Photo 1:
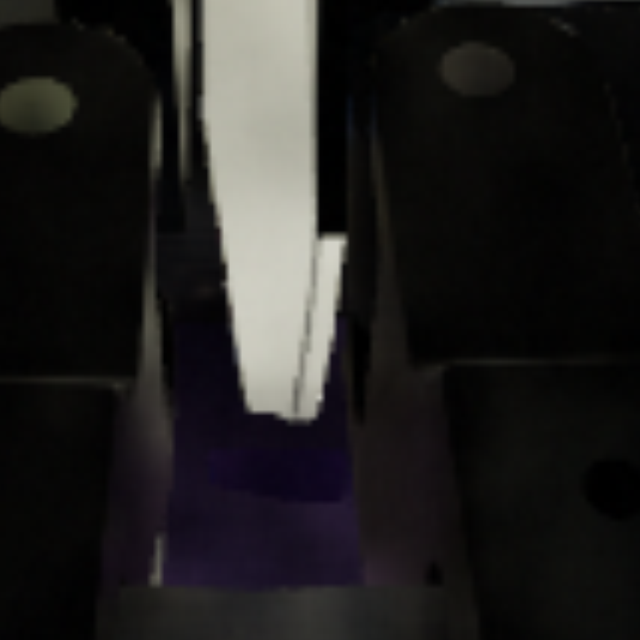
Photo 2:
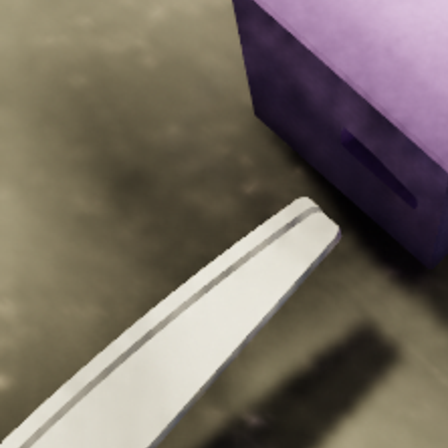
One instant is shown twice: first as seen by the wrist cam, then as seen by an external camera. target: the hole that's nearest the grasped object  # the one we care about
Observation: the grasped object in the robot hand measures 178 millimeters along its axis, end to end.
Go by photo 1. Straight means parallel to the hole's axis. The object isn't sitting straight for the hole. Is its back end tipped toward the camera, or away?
Away

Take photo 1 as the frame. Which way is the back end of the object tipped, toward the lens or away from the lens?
Away from the lens
